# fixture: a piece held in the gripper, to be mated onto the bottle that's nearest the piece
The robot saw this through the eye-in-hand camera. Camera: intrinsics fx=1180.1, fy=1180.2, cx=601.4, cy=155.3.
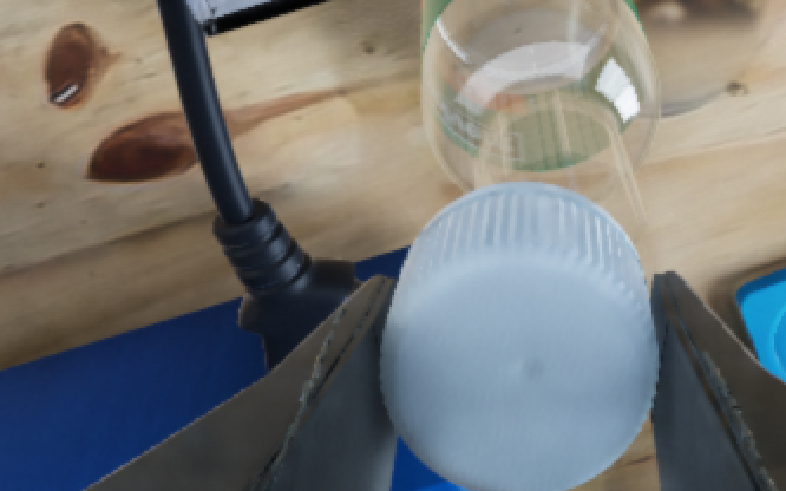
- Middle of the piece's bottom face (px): (523, 298)
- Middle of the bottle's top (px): (562, 225)
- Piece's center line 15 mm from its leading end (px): (520, 347)
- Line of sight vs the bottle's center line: 34 deg
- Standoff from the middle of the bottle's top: 30 mm
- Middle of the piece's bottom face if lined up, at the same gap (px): (586, 349)
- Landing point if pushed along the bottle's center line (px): (508, 178)
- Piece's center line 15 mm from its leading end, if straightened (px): (532, 374)
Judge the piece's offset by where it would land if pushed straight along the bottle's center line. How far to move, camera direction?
10 mm away from the camera.
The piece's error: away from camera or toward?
Toward the camera.
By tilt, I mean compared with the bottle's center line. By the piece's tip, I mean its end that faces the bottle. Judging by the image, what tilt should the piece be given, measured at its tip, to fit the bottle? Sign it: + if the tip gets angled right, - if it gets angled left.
-3°
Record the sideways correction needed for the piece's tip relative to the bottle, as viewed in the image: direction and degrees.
Left, 3°
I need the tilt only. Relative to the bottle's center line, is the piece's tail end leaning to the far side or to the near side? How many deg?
Near side, 15 deg
